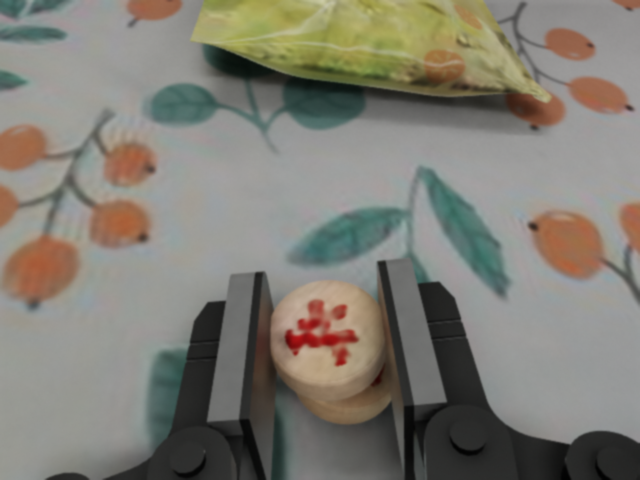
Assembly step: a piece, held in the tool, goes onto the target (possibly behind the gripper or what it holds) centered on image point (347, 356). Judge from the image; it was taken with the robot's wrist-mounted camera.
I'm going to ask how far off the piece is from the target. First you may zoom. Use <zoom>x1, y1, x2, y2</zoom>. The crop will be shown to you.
<zoom>160, 220, 420, 480</zoom>
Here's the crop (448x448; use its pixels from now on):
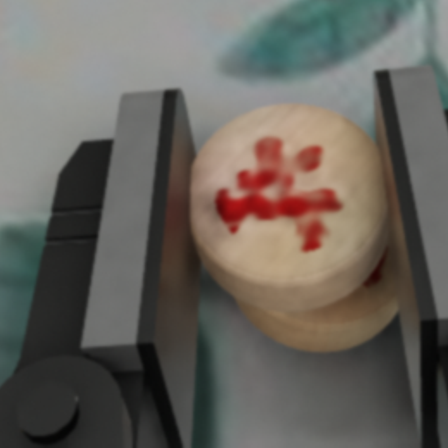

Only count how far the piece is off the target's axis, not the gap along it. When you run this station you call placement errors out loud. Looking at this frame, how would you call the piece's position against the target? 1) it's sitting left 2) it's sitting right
1

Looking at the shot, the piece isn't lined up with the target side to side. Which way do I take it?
Right

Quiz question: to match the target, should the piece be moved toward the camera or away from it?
Away from it

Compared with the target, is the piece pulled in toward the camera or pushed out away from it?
Pulled in

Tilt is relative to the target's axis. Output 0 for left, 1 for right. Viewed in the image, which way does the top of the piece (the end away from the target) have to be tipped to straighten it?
1

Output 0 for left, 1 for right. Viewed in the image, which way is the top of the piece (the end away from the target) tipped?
0

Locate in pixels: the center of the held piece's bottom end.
(292, 222)

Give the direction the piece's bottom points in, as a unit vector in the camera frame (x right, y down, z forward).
[0.09, 0.62, 0.78]

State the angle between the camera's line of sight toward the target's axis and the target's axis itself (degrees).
28°

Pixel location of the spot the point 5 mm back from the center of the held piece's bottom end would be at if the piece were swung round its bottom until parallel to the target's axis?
(295, 202)

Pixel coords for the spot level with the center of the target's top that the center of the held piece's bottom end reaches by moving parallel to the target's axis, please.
(290, 237)
